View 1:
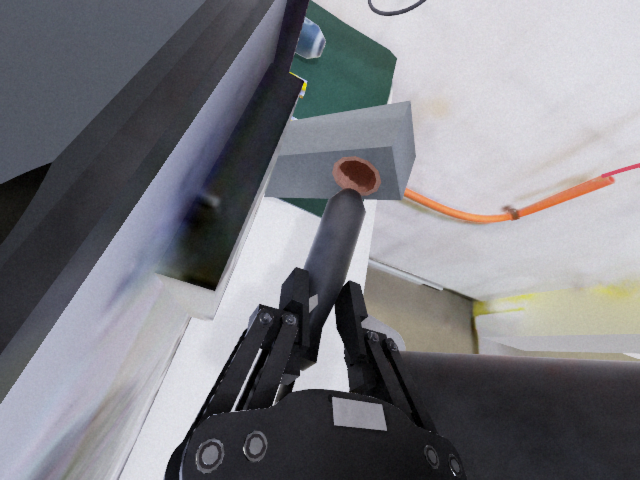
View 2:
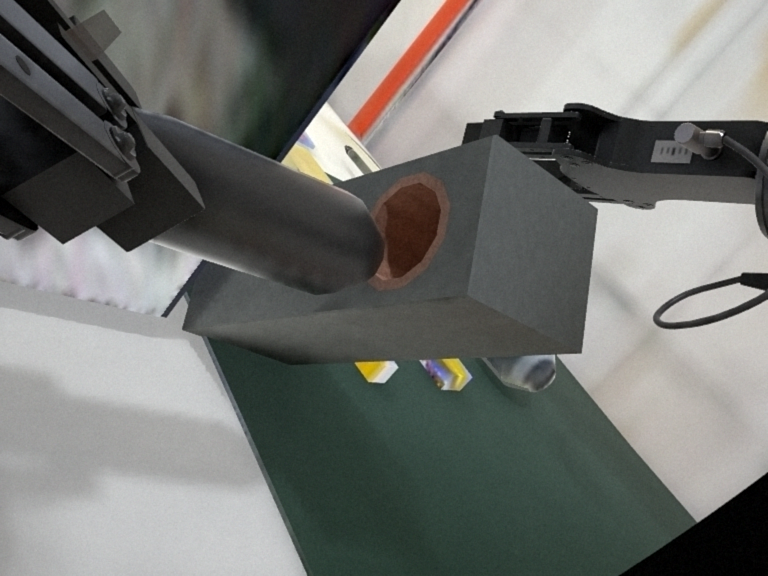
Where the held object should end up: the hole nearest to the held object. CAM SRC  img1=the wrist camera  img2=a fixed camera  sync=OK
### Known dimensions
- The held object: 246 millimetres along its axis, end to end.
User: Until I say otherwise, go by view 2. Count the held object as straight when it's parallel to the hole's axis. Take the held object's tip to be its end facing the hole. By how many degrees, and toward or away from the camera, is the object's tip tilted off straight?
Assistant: 4.6 degrees, away from the camera.

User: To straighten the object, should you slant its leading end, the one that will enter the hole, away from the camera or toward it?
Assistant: toward

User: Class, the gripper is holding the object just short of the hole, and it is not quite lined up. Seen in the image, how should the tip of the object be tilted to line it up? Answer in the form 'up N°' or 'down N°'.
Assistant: down 4.5°

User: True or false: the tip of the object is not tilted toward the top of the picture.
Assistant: False

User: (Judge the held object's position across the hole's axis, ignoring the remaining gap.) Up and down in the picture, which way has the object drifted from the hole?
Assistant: Down

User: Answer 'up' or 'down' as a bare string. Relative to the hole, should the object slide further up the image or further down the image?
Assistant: up
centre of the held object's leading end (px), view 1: [350, 195]
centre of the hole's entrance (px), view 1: [355, 177]
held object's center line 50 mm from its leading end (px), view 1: [325, 270]
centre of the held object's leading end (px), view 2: [363, 255]
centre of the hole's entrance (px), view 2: [401, 230]
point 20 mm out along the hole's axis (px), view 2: [337, 196]
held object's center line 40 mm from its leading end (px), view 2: [215, 200]
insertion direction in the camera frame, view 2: [0.71, 0.33, 0.62]
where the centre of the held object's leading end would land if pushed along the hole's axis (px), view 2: [384, 265]
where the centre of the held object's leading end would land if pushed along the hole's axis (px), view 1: [353, 188]

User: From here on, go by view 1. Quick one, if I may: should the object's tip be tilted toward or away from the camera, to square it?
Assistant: Away
